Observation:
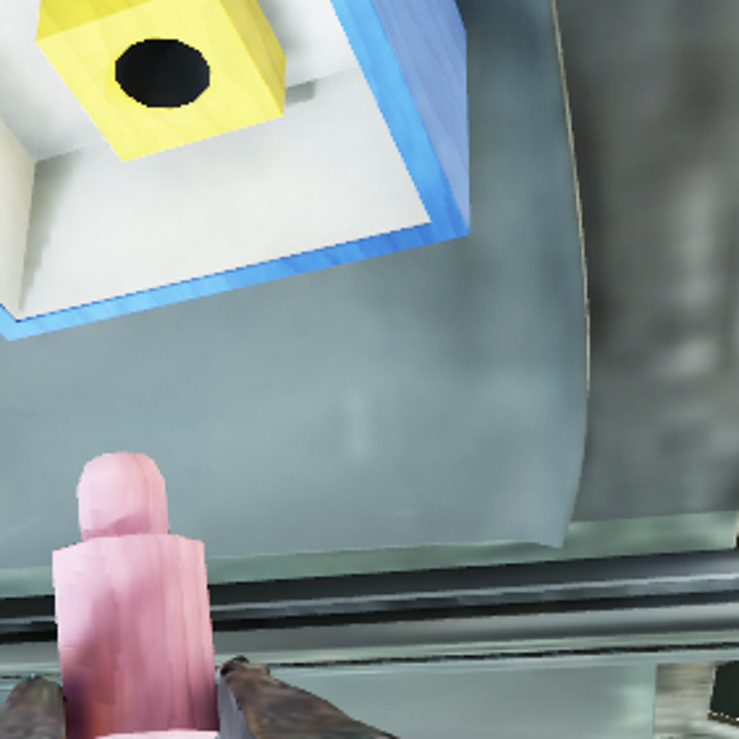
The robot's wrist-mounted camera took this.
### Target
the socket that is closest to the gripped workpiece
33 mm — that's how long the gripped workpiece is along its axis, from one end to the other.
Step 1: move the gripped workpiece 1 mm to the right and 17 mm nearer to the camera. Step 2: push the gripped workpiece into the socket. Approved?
No. Tilt the gripped workpiece's rear end 9° to the left and 9° nearer to the camera, pivoting on its leading end. Then make that move, and slide it straight in.
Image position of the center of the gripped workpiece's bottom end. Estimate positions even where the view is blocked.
(118, 462)
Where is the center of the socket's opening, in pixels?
(162, 80)
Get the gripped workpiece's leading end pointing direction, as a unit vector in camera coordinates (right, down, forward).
[-0.08, -0.98, 0.21]
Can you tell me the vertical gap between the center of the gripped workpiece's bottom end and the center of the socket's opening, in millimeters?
42
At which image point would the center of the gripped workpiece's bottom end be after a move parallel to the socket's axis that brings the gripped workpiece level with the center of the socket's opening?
(142, 173)
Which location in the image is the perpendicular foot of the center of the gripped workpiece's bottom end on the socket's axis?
(138, 391)
